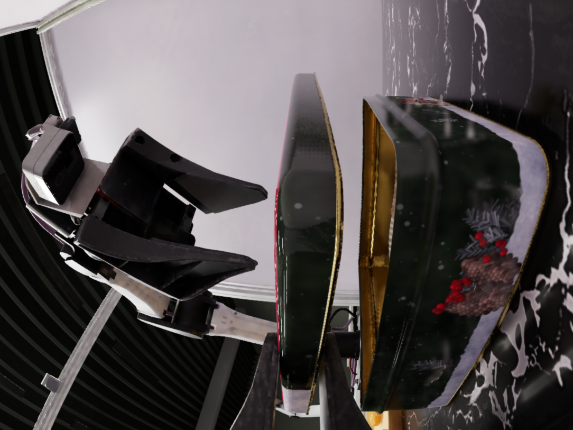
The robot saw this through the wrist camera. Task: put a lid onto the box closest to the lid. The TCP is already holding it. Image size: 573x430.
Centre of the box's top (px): (367, 239)
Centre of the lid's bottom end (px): (315, 239)
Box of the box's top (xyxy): [358, 93, 401, 417]
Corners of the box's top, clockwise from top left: (362, 93), (401, 146), (359, 417), (358, 262)
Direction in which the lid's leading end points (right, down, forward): [1.00, 0.03, 0.01]
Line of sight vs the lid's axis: 86.7°
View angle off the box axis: 85.4°
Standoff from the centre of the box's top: 3.3 cm
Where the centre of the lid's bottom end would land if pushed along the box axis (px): (369, 239)
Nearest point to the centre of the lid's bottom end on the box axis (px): (317, 238)
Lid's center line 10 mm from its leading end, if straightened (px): (298, 238)
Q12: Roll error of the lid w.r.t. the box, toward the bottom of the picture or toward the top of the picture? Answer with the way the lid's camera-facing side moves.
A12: Down
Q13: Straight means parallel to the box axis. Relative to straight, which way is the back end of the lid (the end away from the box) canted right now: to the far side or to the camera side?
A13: Camera side
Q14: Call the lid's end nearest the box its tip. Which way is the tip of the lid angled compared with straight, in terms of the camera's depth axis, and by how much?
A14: Away from the camera, 9.0°
